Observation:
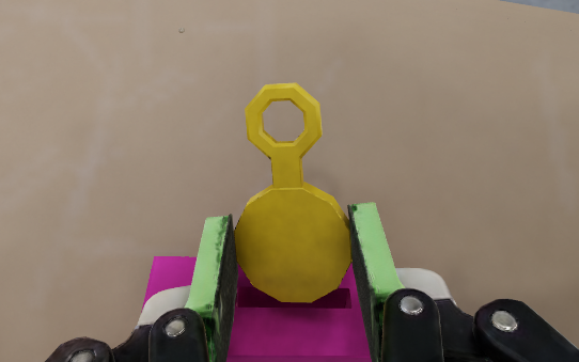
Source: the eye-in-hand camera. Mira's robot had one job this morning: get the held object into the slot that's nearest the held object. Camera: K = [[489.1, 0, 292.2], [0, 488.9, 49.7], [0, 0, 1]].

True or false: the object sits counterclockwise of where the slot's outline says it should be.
False.
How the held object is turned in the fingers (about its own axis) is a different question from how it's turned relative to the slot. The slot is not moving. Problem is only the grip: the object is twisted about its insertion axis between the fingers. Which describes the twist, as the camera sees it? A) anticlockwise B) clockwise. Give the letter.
B
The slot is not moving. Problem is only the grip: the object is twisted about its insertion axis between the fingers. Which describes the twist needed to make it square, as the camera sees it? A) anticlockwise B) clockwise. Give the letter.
A
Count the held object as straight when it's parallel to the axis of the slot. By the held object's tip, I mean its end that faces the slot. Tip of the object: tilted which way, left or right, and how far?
12° to the right
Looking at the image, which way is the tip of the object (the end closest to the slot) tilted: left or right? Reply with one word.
right
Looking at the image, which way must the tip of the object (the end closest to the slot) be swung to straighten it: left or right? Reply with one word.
left
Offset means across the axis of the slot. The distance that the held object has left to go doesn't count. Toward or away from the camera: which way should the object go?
Away from the camera
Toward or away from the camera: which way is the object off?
Toward the camera
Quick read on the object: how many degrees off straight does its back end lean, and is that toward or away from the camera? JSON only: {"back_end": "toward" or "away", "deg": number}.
{"back_end": "away", "deg": 29}
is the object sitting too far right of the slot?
yes
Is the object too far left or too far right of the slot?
right
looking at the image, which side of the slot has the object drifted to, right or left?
right
